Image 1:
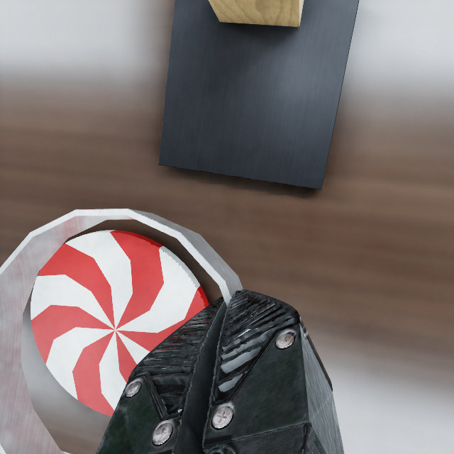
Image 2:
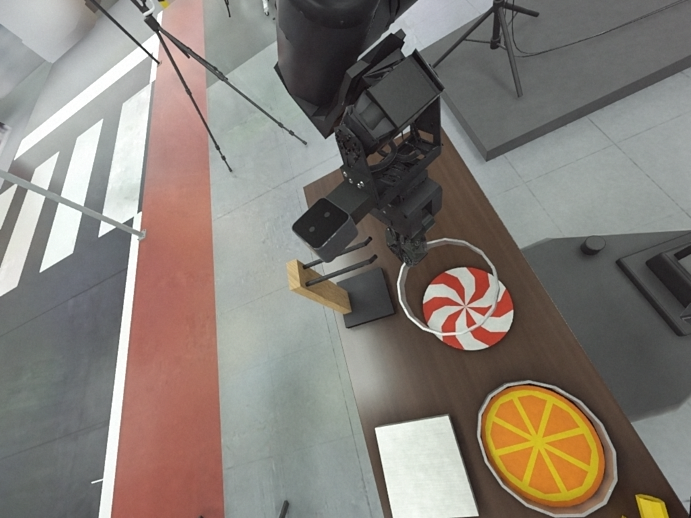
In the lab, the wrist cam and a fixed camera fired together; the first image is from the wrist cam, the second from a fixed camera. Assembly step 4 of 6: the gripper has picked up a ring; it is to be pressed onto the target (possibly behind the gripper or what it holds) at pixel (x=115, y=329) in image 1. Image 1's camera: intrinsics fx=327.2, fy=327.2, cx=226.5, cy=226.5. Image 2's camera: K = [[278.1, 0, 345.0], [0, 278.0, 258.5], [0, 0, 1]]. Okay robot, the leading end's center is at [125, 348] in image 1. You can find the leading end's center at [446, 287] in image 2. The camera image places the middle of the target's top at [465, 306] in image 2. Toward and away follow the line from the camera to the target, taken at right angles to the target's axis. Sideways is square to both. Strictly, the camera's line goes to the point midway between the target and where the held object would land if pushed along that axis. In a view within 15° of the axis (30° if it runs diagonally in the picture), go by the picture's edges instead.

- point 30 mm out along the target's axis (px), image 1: [86, 353]
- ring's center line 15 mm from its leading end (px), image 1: [108, 358]
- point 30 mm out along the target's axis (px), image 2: [465, 302]
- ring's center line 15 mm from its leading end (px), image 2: [444, 286]
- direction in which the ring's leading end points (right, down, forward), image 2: [0.53, 0.19, 0.82]
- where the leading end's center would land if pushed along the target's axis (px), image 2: [448, 293]
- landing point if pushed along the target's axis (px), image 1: [157, 316]

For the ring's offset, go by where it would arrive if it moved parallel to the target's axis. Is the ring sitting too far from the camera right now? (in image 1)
No
